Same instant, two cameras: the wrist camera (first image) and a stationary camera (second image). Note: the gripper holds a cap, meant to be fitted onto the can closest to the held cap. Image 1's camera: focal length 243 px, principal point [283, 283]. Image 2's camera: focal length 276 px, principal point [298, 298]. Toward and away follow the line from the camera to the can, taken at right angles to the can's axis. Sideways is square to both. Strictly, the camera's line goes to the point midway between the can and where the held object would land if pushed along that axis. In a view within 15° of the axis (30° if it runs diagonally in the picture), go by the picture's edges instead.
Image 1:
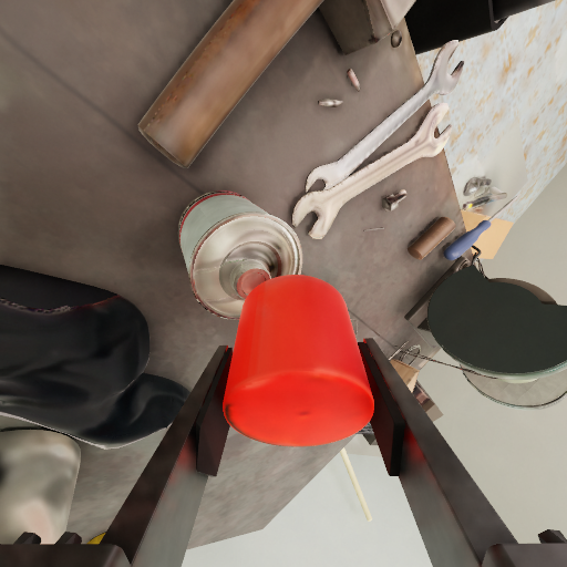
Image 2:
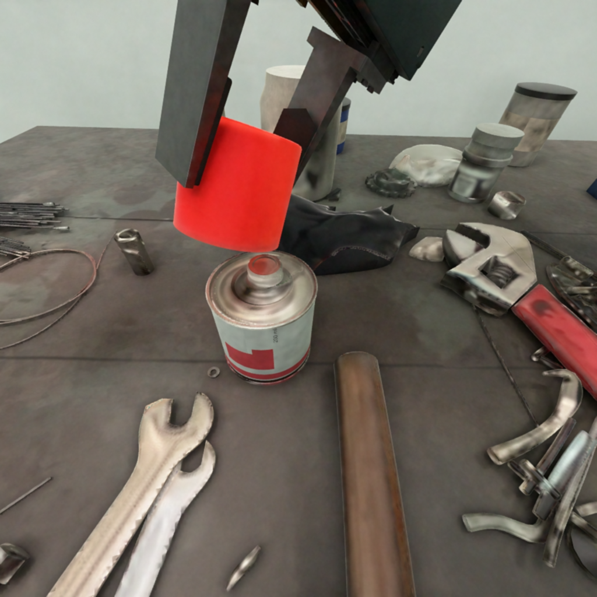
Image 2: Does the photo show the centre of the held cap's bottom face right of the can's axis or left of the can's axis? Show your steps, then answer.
Leading end at [228, 232], can at [264, 264]
Gap along the axis ≈ 23.4 mm
Pushed straight on, it lands at [234, 264]
Its miss has a component of 29.5 px left
Scale that way ≈ 1.64 px/mm
Offset = 29.5 / 1.64 = 18.0 mm
Answer: Left
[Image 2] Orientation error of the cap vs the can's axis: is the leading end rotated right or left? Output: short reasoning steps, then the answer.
Leading end at [228, 232]
50 mm back along its center line: [246, 131]
If it were straight, that would be at [210, 131]
The difference has a component of 35.8 px right
At about 2.27 px/mm, that's 35.8 / 2.27 = 15.8 mm
Its tail end leans asin(15.8 / 50) = 18° that way, so its leading end points left
Answer: Left
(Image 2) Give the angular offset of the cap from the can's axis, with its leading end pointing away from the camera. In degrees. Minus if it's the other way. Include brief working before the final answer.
If it were straight, the cap would be seen about 56° from end-on
It's seen about 75° from end-on
Its tail end leans 75 - 56 = 19° away from the camera, so its leading end points towards the camera
Answer: -19
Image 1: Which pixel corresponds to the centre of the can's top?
[254, 284]
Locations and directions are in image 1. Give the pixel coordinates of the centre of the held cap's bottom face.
[294, 318]
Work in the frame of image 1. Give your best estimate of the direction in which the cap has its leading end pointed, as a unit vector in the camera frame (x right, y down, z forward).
[0.01, -0.58, 0.81]
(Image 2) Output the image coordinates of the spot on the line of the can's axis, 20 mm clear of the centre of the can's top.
[262, 237]
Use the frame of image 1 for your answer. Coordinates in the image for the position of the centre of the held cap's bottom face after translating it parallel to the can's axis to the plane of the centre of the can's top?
[276, 296]
